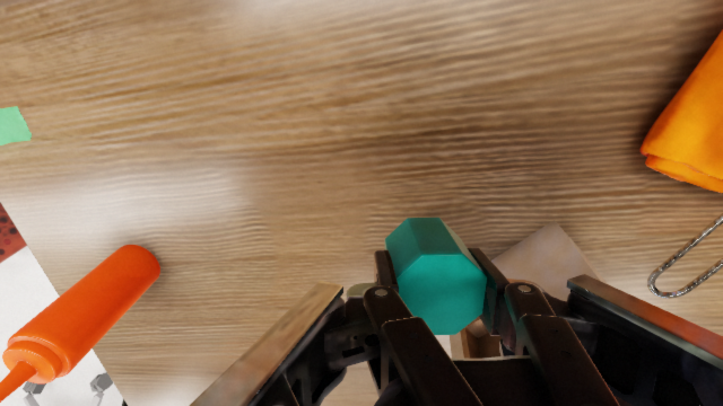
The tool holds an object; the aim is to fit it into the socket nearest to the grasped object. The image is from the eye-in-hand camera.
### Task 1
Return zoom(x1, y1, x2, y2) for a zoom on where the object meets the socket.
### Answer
zoom(320, 146, 580, 406)
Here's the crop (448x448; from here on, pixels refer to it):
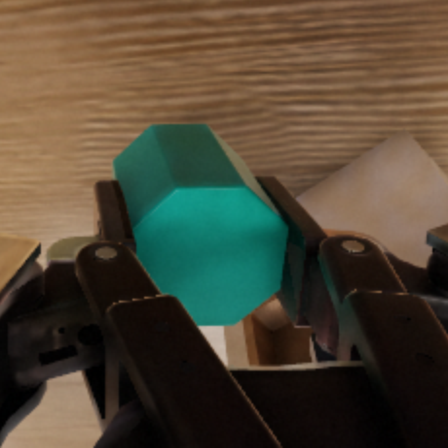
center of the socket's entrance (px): (316, 337)
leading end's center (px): (236, 259)
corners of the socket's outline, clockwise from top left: (250, 313), (356, 252), (407, 370), (270, 434)
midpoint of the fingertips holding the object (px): (183, 207)
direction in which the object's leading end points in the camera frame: [0.71, 0.66, 0.23]
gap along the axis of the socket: 37.2 mm
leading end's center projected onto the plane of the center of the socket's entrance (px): (322, 341)
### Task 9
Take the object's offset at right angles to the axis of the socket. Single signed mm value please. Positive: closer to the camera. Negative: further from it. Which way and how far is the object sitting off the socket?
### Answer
2.4
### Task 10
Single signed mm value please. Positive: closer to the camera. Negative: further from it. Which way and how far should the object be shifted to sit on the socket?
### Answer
-2.4
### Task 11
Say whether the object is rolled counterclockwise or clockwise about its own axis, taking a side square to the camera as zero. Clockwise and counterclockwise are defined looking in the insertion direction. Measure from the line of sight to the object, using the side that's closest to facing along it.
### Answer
clockwise
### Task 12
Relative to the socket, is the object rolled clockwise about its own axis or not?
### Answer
no
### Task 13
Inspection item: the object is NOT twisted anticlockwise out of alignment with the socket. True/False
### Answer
False
